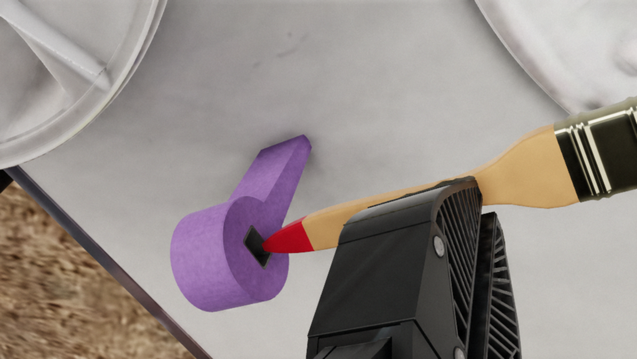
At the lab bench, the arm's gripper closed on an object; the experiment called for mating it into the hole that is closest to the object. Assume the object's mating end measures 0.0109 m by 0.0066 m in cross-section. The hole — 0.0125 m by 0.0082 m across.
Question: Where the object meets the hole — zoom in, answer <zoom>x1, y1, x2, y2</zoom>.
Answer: <zoom>200, 200, 330, 330</zoom>
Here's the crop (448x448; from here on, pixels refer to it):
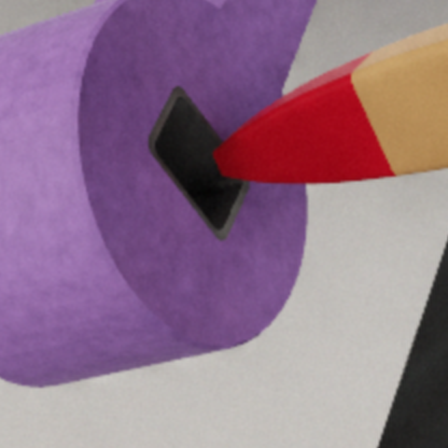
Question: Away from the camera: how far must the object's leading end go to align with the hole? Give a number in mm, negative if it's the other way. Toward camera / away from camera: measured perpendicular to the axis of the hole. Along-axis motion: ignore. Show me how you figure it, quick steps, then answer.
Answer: Leading end at (226, 157), hole at (200, 163)
Gap along the axis ≈ 0.2 mm
Pushed straight in, it lands at (224, 157)
Its miss has a component of 24.8 px away from the camera
Scale that way ≈ 5.86 px/mm
Offset = 24.8 / 5.86 = 4.2 mm
Answer: -4.2
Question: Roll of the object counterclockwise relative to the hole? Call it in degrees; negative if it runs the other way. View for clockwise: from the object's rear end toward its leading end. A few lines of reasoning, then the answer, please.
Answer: Across its leading end, its midline runs from (217, 139) to (234, 174)
Matched to the hole, that would run from (215, 143) to (236, 170)
So it's rolled about 17° clockwise
Answer: -17
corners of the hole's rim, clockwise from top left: (180, 91), (245, 178), (220, 235), (152, 147)
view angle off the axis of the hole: 53°
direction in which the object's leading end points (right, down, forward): [-0.83, 0.27, 0.49]
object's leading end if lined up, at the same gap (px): (202, 162)
